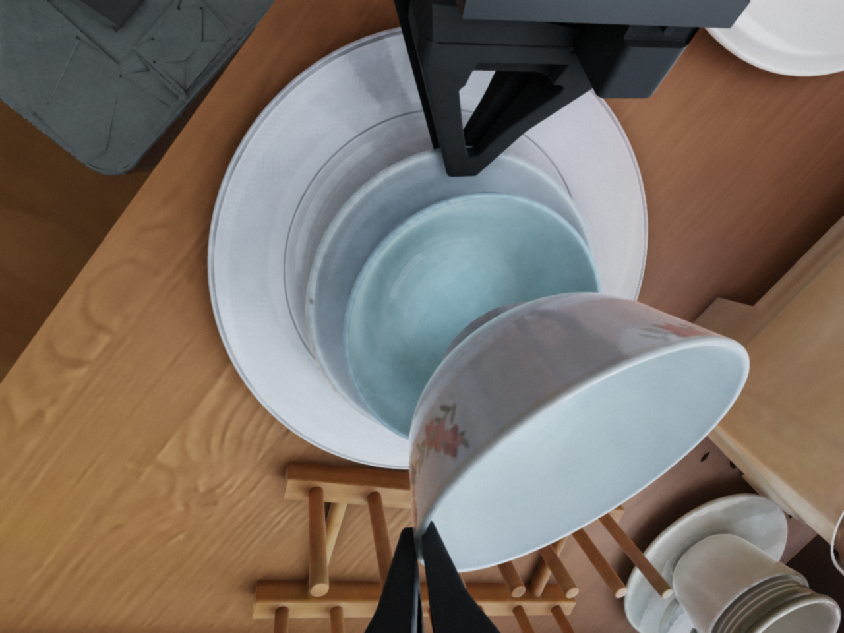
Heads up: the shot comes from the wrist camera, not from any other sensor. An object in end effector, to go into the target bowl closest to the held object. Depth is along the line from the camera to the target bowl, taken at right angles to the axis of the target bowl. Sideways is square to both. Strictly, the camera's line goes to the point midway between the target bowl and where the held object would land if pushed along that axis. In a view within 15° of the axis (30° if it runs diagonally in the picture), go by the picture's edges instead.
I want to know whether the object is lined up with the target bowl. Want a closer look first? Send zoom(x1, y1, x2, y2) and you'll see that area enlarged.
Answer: zoom(250, 163, 720, 633)
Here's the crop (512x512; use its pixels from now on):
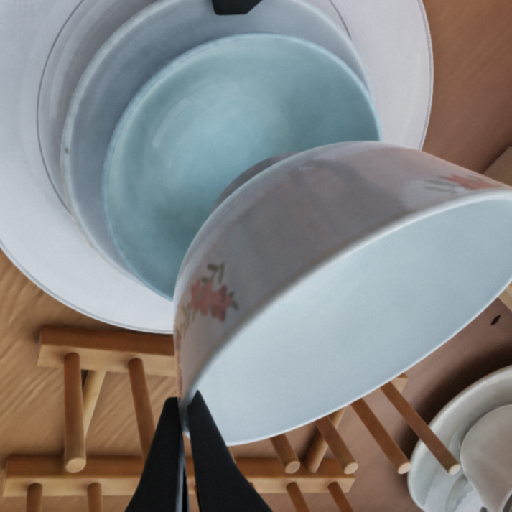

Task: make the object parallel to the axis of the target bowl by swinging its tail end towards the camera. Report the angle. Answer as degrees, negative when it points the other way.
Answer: 22.3

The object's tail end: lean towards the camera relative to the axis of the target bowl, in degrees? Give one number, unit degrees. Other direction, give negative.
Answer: -22.3

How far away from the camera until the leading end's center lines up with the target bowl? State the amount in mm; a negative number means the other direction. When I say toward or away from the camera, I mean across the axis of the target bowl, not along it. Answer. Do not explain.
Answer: -4.6
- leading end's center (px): (269, 204)
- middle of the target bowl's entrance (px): (251, 184)
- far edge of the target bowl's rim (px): (327, 263)
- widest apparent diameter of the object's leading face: 140 px
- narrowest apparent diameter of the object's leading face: 78 px
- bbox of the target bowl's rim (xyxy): [109, 39, 378, 304]
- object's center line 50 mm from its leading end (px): (351, 319)
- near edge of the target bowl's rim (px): (155, 83)
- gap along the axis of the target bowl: 11.7 mm
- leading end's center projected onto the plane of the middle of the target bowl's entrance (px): (257, 192)
